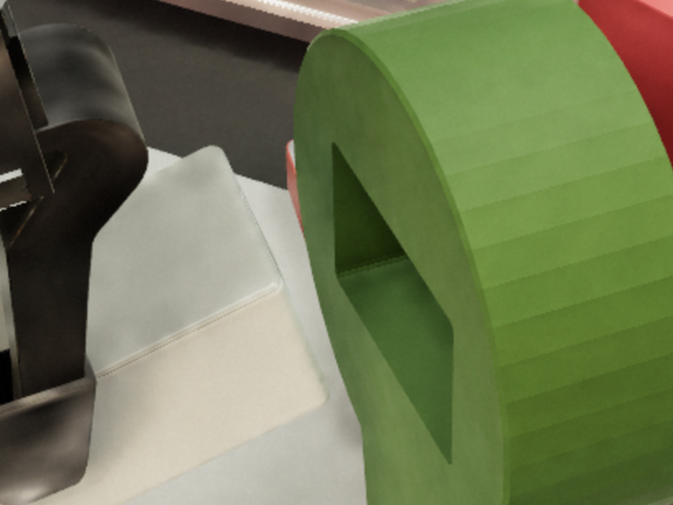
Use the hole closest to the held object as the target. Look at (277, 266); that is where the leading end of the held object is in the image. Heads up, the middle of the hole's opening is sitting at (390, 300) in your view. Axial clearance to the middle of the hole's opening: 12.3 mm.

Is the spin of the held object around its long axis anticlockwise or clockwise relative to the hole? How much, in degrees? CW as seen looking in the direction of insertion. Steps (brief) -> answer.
Across its leading end, its midline runs from (249, 207) to (305, 322)
Matched to the hole, that would run from (252, 213) to (302, 316)
So it's rolled about 7° anticlockwise
=> anticlockwise, 7 degrees

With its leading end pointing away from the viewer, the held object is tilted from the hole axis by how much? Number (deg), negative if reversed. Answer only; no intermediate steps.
-15

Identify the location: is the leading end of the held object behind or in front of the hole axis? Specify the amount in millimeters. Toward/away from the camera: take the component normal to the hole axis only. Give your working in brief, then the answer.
Leading end at (277, 266), hole at (390, 300)
Gap along the axis ≈ 12.3 mm
Pushed straight in, it lands at (358, 243)
Its miss has a component of 15.5 px away from the viewer
Scale that way ≈ 1.97 px/mm
Offset = 15.5 / 1.97 = 7.9 mm
=> behind, 7.9 mm

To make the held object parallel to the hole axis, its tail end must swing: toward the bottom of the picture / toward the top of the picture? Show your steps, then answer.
Leading end at (277, 266)
20 mm back along its center line: (149, 327)
If it were straight, that would be at (142, 303)
The difference has a component of 24.8 px toward the bottom of the picture
At about 7.16 px/mm, that's 24.8 / 7.16 = 3.5 mm
Its tail end leans asin(3.5 / 20) = 10° that way, so its leading end points toward the top of the picture
=> up

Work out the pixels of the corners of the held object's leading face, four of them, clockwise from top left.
(217, 138), (272, 250), (341, 400), (284, 283)

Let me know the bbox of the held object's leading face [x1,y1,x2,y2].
[217, 138, 341, 400]

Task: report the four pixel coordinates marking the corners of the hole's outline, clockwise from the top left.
(331, 137), (453, 326), (451, 469), (335, 277)

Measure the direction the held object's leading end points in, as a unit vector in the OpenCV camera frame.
[0.90, -0.43, 0.09]
